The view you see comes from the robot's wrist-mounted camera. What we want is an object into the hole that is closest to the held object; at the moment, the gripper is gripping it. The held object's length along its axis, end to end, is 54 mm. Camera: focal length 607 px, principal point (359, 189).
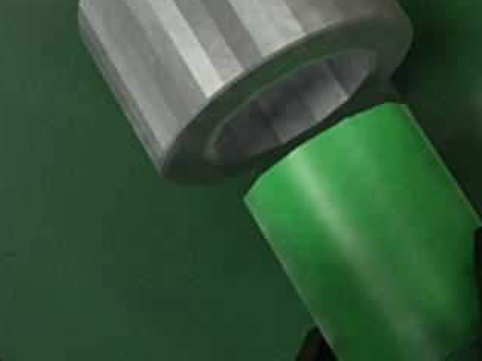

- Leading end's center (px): (325, 155)
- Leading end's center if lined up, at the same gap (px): (325, 160)
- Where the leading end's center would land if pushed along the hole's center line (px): (293, 103)
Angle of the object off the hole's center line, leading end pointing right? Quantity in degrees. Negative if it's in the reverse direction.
0.3
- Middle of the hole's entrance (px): (293, 110)
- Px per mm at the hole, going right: 3.8
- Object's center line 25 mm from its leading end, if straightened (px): (378, 239)
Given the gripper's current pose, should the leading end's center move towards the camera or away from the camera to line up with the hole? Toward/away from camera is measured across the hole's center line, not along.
Away
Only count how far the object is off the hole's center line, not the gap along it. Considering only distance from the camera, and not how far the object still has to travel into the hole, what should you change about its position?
Move it farther from the camera
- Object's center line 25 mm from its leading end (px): (377, 239)
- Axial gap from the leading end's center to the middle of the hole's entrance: 16.1 mm
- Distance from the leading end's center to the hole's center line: 4.7 mm
